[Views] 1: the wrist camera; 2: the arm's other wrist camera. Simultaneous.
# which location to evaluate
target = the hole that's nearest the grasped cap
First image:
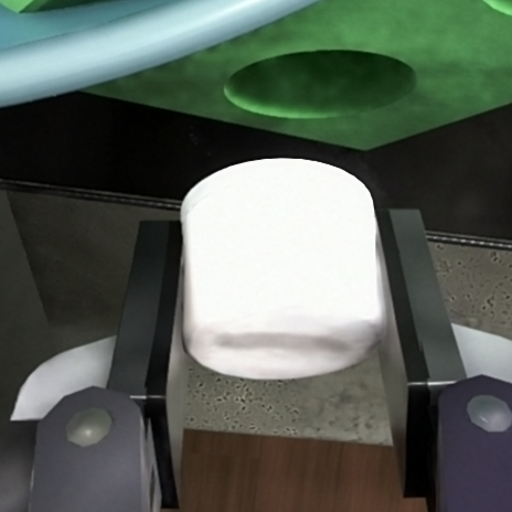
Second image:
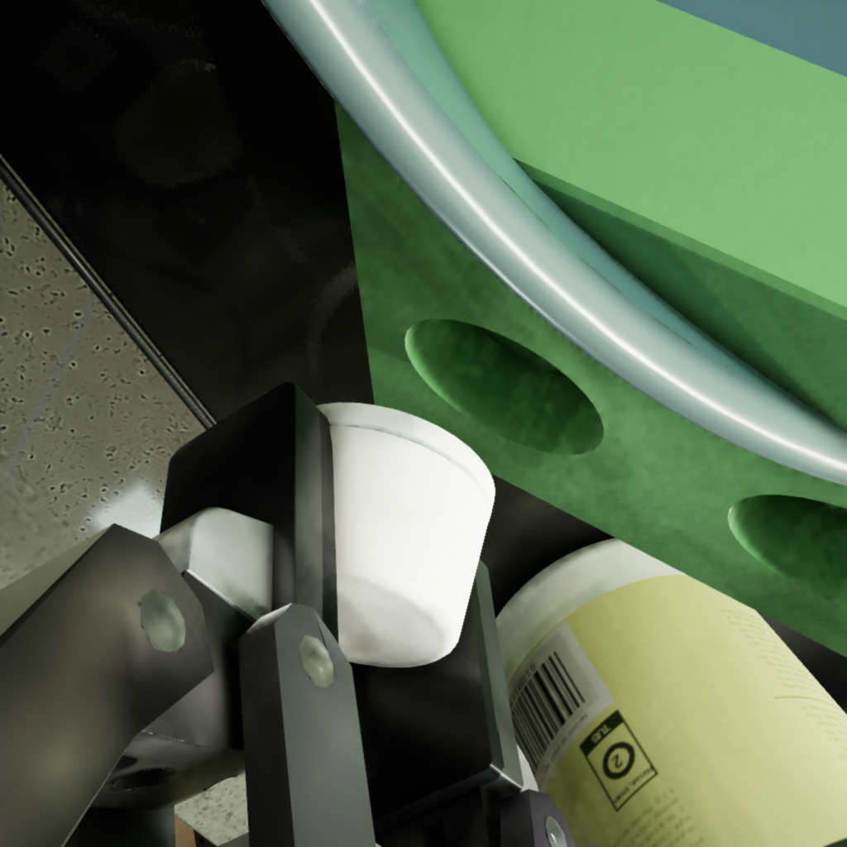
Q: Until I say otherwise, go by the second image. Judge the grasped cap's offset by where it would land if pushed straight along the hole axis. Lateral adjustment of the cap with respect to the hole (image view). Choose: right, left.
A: Right

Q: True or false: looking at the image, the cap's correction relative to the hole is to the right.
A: True

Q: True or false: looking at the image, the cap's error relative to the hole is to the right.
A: False

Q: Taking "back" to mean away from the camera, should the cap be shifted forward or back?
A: back

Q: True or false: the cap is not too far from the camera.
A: True

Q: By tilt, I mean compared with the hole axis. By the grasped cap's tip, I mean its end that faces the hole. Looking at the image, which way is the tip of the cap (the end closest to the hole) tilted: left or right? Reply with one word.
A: left

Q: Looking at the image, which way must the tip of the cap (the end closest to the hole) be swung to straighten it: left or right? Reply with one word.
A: right

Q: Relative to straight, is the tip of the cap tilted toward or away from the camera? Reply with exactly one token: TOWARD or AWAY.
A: AWAY
